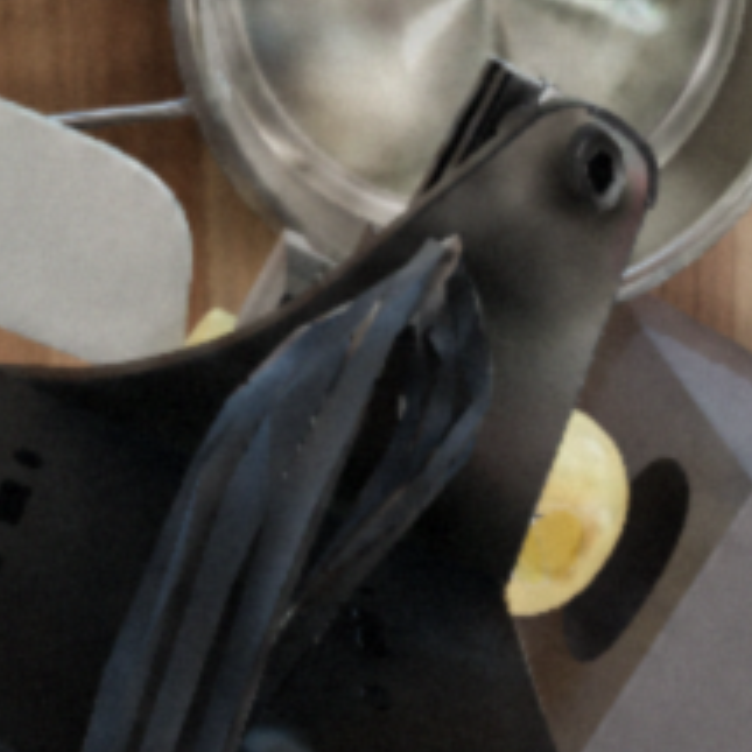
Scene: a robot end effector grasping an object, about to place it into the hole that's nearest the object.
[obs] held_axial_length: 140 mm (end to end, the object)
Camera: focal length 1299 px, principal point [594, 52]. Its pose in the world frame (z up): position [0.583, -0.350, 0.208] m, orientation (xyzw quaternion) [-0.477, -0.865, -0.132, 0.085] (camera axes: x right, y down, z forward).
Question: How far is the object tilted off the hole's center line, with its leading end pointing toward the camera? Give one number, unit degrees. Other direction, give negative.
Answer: 6
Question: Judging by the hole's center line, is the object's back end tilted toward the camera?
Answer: no
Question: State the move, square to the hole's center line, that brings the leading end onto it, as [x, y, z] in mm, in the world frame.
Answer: [0.7, 0.0, -0.2]
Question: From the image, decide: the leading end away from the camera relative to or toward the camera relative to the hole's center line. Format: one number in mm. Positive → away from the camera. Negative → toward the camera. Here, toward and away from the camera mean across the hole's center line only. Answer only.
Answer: -0.4
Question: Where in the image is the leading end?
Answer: [609, 543]
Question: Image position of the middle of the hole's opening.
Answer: [624, 557]
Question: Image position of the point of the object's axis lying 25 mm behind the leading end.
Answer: [436, 461]
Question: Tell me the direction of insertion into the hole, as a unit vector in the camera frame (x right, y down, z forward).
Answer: [0.80, 0.51, 0.31]
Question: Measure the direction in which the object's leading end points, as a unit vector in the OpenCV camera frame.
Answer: [0.85, 0.49, 0.21]
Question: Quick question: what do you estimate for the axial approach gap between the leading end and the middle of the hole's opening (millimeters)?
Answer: 3.0
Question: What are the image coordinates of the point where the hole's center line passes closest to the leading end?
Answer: [605, 547]
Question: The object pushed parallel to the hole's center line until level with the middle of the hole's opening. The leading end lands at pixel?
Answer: [627, 553]
